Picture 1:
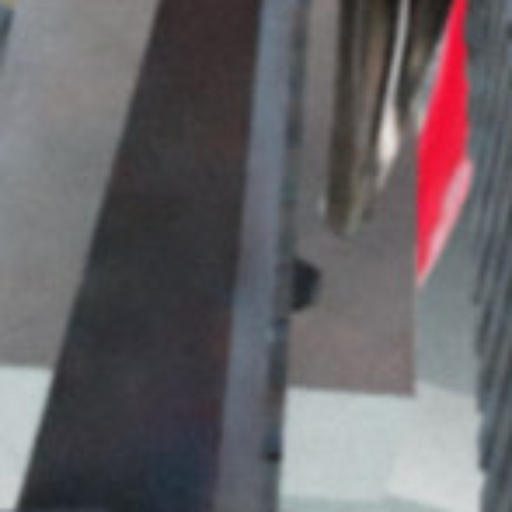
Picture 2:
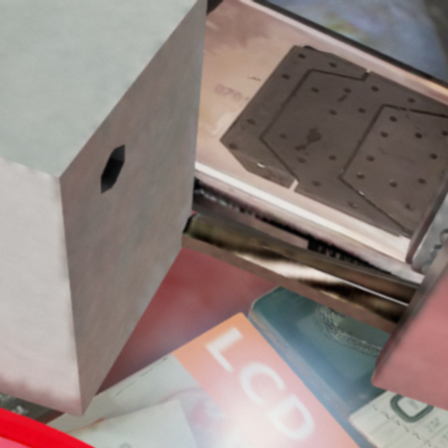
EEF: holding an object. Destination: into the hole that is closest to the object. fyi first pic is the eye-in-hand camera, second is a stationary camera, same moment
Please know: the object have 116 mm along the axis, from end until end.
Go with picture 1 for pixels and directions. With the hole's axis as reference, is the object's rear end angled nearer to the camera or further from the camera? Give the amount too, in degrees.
0°
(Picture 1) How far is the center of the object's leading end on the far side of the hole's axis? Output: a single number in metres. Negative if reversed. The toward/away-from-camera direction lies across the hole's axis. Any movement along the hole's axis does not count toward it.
0.0016
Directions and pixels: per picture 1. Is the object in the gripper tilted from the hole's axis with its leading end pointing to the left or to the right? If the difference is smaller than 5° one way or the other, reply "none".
none
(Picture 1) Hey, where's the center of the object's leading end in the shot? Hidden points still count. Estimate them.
(345, 216)
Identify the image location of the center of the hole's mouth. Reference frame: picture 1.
(283, 283)
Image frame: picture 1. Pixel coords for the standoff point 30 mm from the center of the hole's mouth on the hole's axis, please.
(308, 131)
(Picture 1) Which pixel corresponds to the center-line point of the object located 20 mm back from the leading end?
(365, 105)
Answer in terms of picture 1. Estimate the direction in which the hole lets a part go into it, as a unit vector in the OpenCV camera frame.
[-0.12, 0.65, 0.75]
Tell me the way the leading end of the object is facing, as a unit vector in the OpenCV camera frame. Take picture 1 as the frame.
[-0.10, 0.66, 0.75]
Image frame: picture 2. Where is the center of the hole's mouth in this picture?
(113, 168)
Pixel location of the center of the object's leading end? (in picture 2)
(187, 228)
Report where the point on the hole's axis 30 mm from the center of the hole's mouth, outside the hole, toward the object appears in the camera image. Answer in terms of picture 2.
(307, 238)
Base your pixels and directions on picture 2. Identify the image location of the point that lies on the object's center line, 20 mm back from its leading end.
(317, 273)
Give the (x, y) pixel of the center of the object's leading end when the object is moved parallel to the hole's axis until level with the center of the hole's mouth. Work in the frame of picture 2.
(96, 196)
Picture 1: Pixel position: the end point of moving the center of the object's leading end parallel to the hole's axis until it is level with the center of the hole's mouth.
(332, 278)
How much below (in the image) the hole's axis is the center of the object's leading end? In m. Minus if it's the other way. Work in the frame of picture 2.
0.0047
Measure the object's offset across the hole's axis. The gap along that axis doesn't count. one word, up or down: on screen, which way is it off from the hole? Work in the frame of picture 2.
down
